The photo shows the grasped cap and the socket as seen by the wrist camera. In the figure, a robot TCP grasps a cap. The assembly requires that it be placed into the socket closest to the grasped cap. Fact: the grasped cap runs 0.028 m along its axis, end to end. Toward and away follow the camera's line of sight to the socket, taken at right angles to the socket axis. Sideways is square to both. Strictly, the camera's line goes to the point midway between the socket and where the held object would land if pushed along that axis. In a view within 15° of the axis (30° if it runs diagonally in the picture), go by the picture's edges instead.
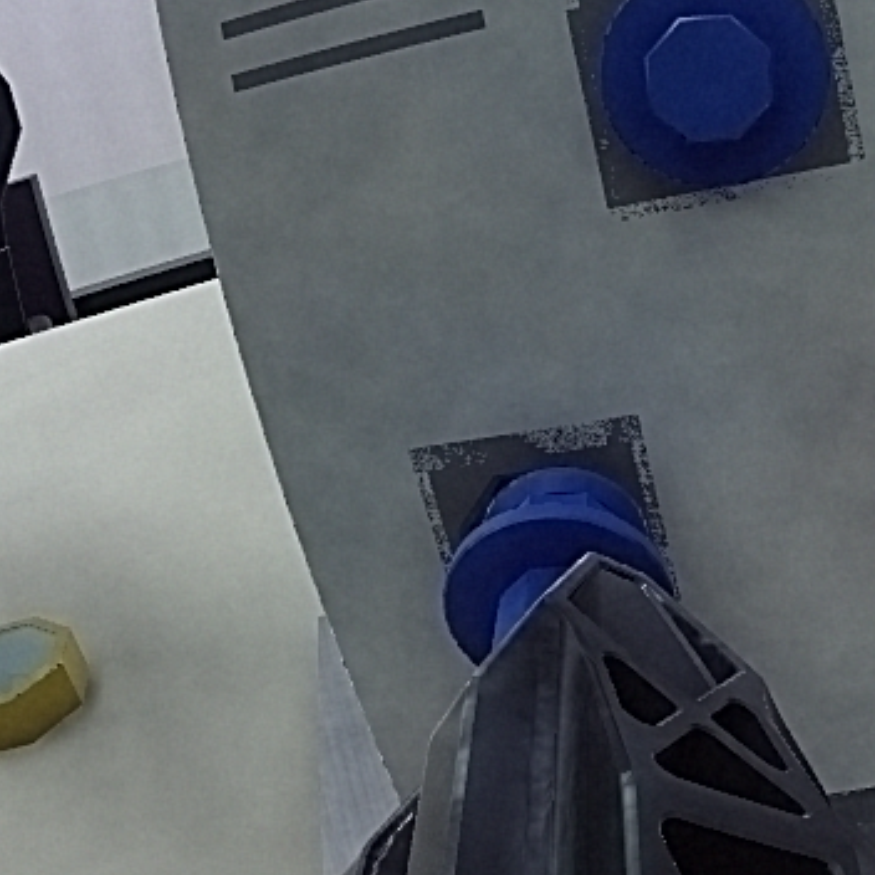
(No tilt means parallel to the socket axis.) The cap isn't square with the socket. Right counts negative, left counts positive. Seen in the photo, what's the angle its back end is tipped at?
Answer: -8°
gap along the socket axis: 3.6 mm
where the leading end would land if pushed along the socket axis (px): (571, 514)
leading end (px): (566, 528)
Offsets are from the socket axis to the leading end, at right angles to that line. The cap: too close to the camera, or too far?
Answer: Too close
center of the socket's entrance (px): (552, 549)
